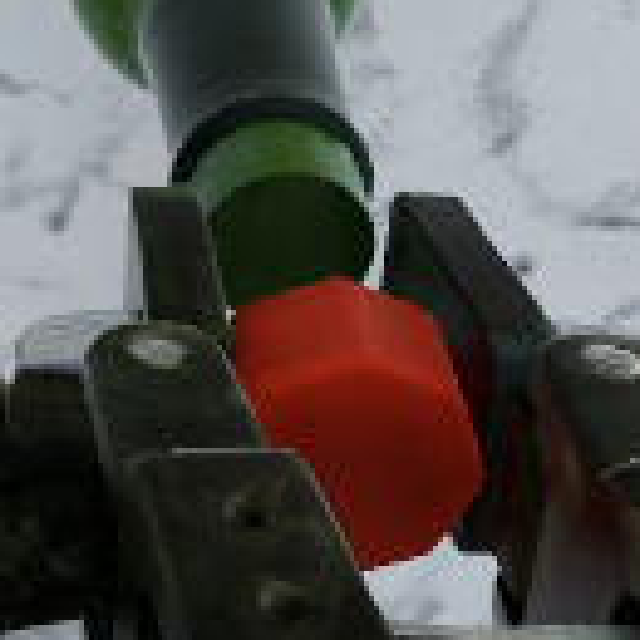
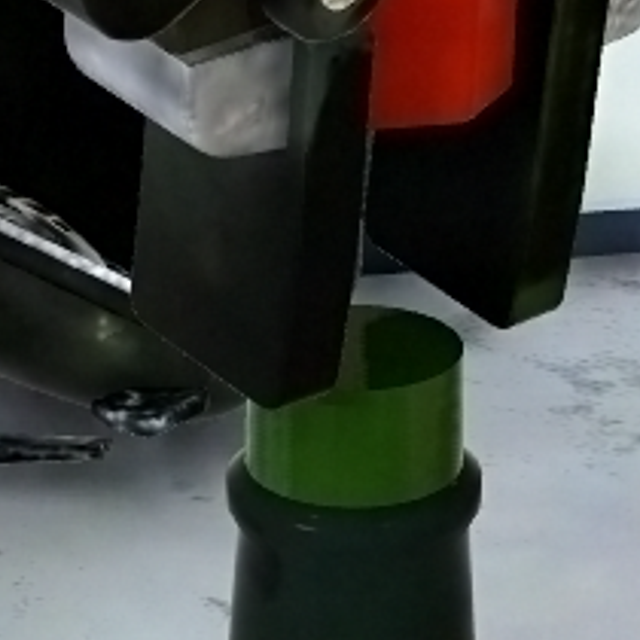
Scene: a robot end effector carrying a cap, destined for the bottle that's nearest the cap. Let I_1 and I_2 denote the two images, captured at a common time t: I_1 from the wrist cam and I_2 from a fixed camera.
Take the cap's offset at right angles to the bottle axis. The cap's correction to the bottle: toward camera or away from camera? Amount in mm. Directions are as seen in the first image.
Away from camera, 2 mm.

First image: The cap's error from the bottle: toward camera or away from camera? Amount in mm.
Toward camera, 2 mm.

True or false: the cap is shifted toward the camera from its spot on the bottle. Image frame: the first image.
True

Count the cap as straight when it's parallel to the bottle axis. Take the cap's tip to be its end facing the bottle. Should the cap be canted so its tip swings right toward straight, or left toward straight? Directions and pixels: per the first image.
Right

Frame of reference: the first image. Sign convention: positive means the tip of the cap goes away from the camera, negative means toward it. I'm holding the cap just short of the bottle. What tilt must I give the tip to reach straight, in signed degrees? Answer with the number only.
-5

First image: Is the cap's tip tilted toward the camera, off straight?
No.
